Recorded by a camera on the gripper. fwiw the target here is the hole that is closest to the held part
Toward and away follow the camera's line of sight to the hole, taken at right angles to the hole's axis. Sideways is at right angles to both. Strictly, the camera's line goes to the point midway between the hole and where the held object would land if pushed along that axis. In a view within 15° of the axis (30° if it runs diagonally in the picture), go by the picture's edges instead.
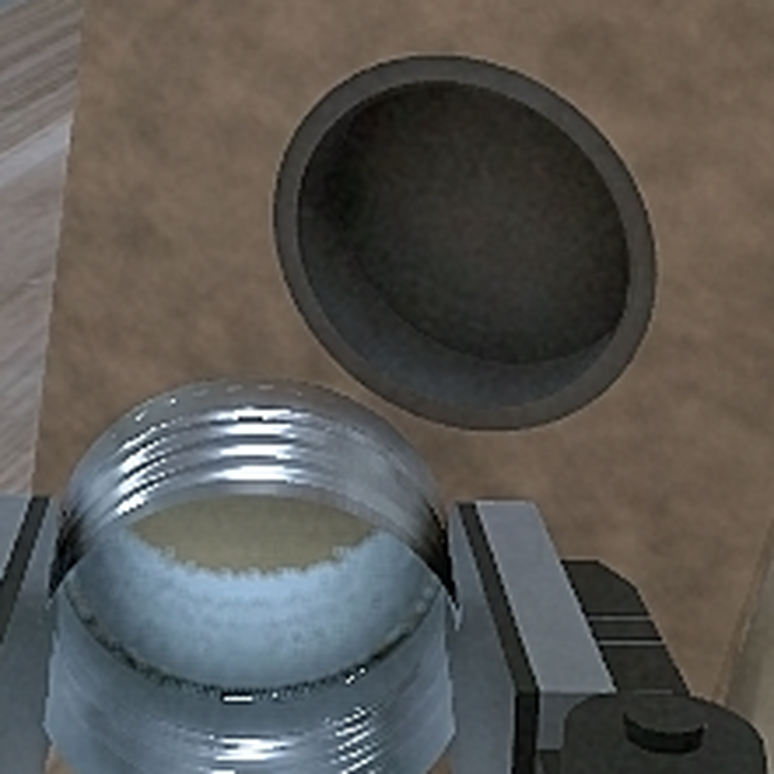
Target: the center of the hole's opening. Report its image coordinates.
[456, 249]

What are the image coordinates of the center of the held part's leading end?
[252, 540]

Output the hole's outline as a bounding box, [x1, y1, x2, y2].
[297, 81, 629, 407]

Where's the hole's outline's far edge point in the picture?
[361, 358]

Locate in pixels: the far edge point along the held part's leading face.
[154, 674]

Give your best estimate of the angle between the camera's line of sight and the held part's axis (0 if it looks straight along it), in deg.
36°

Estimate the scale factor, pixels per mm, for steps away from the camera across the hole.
8.3

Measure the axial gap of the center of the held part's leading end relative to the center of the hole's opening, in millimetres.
37.9 mm

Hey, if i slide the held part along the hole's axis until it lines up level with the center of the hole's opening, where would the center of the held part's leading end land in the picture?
[407, 360]

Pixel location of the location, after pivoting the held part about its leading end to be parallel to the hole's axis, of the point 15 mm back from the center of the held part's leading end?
[172, 633]

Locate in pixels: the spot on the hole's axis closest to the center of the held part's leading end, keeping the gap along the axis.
[303, 416]

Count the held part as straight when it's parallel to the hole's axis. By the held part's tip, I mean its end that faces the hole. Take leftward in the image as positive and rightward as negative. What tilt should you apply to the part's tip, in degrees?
-22°

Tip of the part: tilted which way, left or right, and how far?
22° to the left

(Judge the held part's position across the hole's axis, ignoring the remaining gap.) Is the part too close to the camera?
No.

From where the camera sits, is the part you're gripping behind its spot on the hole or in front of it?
Behind
